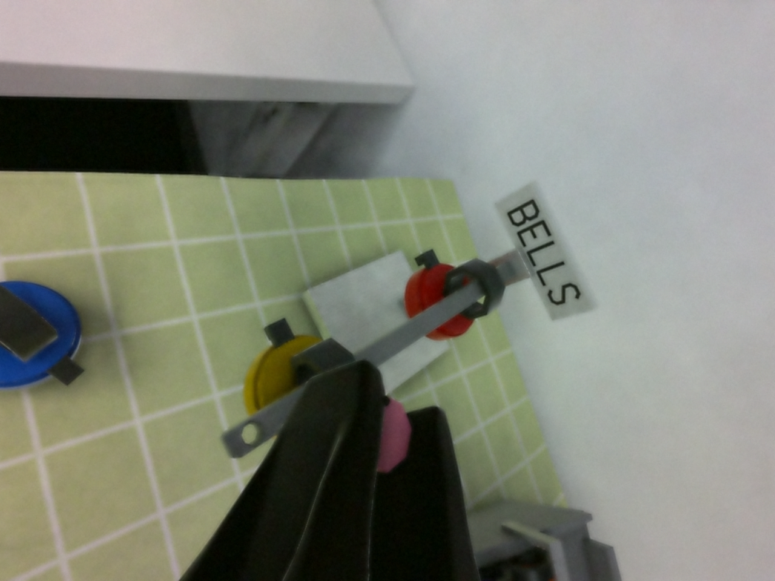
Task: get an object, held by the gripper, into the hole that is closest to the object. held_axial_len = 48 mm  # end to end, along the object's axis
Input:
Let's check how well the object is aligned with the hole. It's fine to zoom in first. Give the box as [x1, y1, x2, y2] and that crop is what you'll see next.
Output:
[210, 380, 310, 480]
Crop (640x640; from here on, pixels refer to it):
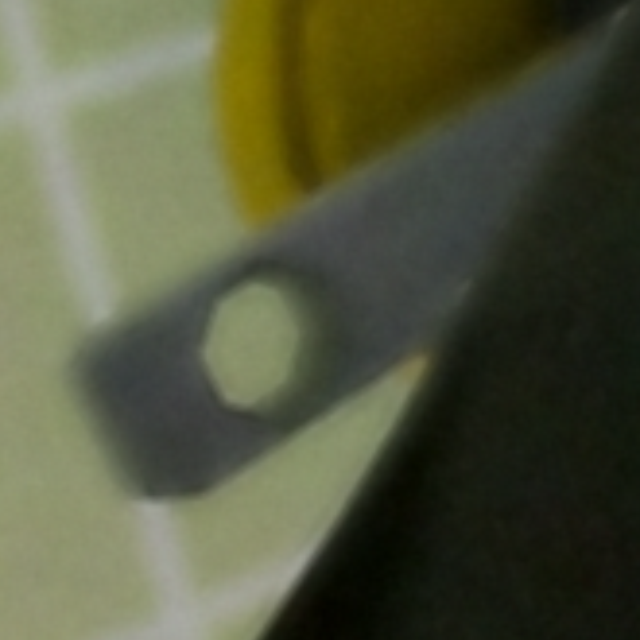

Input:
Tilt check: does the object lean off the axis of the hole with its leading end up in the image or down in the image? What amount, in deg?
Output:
Can't tell exactly from this view: somewhere between 15° up and 14° down. A closer look or another angle would help.

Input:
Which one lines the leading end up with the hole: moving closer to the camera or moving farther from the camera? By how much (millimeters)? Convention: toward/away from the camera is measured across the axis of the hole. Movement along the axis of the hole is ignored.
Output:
closer, 4 mm

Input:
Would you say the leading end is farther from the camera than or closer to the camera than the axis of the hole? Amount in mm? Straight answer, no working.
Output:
farther, 4 mm

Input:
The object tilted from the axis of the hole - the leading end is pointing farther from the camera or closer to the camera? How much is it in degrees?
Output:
Unclear from this view: probably between 19° closer and 10° farther. I'd look again from closer, or from another side.
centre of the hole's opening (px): (274, 342)
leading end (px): (438, 327)
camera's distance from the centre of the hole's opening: 14.4 cm
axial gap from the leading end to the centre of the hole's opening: 13 mm
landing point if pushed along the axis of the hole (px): (346, 331)
